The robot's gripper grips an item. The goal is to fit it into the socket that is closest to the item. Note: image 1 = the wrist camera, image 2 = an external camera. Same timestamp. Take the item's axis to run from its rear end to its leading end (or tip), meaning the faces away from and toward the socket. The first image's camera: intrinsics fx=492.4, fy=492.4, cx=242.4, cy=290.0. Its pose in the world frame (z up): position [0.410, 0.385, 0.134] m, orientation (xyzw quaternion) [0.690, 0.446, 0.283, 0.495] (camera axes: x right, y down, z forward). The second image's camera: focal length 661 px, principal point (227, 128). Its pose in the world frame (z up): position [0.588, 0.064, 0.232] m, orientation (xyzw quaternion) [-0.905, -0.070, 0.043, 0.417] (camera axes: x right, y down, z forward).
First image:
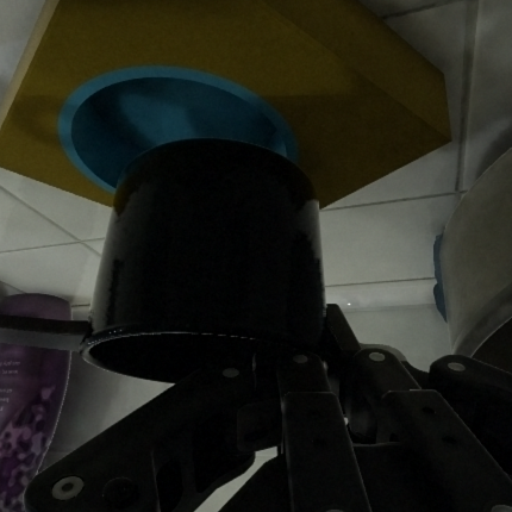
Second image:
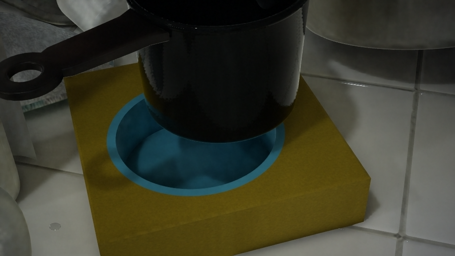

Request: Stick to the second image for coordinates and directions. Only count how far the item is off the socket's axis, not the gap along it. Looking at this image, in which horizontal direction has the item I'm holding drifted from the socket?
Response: To the right.

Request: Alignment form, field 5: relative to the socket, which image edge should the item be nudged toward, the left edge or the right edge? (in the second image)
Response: Left edge

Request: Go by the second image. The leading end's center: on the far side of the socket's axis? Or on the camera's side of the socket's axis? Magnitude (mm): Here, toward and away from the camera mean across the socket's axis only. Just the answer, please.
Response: Far side, 8.3 mm

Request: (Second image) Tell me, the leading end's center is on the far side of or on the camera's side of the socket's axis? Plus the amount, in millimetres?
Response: Far side, 8.3 mm

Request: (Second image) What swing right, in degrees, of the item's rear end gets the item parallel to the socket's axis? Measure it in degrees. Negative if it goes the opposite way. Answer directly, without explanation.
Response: 0
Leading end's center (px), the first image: (219, 196)
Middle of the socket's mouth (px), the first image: (180, 156)
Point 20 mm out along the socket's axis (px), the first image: (175, 205)
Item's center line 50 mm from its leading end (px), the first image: (209, 330)
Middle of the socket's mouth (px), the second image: (196, 131)
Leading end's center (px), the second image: (221, 98)
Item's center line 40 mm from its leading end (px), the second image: (218, 24)
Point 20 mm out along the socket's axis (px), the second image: (193, 98)
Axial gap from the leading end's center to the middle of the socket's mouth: 12.9 mm
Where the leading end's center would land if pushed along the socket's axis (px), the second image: (222, 119)
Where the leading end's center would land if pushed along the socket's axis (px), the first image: (221, 166)

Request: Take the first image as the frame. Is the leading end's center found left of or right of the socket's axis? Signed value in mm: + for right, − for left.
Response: +14.8

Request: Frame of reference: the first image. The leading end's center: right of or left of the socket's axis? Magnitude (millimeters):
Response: Right, 14.8 mm
